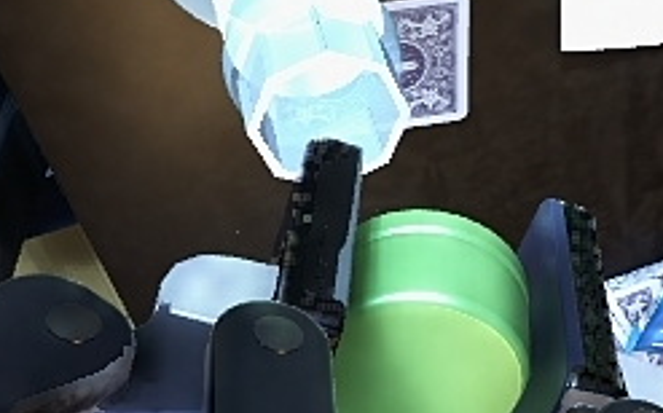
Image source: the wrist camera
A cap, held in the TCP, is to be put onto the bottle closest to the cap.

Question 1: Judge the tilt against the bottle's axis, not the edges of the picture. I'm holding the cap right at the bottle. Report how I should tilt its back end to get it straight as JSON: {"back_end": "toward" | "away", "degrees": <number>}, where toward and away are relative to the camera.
{"back_end": "away", "degrees": 6}
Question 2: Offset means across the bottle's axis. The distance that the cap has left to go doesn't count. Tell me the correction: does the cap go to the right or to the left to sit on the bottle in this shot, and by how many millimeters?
To the left, 5.1 millimeters
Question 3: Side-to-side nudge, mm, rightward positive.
-5.1 mm
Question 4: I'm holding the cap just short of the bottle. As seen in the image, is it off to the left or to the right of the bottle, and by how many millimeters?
To the right, 5.1 mm
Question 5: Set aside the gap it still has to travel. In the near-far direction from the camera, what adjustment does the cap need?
Move it nearer the camera.
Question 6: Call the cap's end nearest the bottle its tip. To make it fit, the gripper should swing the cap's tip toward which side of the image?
Left
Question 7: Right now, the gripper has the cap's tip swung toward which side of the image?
Right
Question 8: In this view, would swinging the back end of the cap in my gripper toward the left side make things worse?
Yes
